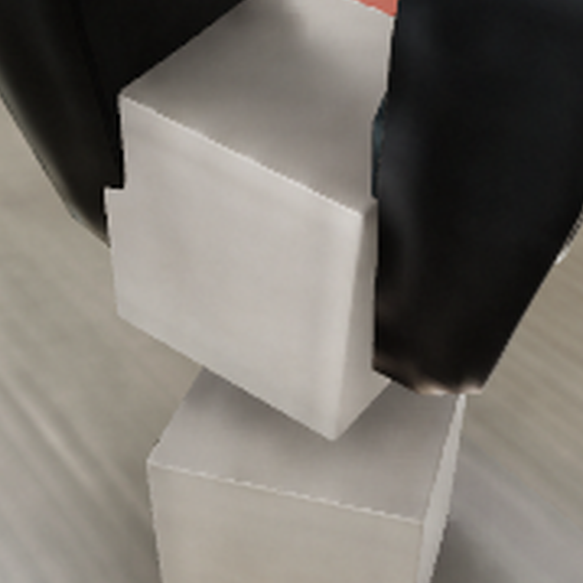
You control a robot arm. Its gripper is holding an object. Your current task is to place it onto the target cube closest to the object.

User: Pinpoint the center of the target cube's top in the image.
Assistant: (321, 399)

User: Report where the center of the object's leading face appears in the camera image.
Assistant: (301, 305)

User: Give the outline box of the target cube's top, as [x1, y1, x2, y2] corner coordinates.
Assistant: [142, 301, 474, 522]

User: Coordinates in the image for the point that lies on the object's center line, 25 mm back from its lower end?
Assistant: (316, 108)

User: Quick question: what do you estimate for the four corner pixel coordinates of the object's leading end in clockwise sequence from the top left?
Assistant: (116, 317), (275, 194), (473, 294), (333, 444)

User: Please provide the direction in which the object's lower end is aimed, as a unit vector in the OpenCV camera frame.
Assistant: [-0.11, 0.65, 0.75]

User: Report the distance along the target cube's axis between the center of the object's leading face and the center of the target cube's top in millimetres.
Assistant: 4.9 mm

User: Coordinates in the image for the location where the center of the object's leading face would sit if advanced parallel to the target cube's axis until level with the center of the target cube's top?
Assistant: (301, 340)

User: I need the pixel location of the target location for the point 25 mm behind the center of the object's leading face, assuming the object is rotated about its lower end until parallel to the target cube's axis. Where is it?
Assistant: (303, 91)

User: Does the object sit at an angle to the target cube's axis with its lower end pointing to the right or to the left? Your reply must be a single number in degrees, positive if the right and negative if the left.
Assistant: -3

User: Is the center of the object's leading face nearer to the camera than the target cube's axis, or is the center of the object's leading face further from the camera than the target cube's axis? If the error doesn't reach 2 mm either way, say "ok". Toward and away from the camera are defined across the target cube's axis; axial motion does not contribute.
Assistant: further

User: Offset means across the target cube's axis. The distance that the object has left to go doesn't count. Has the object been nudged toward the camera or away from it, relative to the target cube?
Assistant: Away from it

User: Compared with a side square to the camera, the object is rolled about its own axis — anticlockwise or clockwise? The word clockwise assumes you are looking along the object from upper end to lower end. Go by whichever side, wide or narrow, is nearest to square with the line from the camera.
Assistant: clockwise

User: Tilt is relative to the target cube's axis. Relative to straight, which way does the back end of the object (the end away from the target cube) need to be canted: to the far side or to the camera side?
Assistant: Far side

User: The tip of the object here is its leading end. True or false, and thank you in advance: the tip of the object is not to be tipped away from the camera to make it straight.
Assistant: True

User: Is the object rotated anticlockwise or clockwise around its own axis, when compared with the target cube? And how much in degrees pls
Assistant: clockwise, 19°

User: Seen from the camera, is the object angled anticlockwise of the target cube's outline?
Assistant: No

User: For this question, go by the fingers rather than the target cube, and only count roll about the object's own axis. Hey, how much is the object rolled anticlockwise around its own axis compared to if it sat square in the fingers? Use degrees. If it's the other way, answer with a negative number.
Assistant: -7

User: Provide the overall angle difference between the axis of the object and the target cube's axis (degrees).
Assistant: 8°
